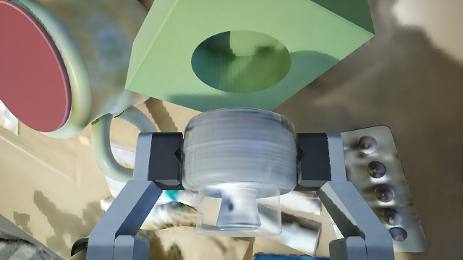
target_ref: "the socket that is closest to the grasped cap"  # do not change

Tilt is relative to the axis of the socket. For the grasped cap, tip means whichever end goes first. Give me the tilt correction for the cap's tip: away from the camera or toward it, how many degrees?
Away from the camera, 7°

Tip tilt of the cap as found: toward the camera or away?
As found, the tip is tilted 7° toward the camera.

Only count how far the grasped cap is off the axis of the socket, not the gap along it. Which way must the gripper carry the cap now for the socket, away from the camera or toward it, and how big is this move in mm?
Away from the camera, 4.7 mm.

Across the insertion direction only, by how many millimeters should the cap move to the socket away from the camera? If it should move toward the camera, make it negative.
+4.7 mm
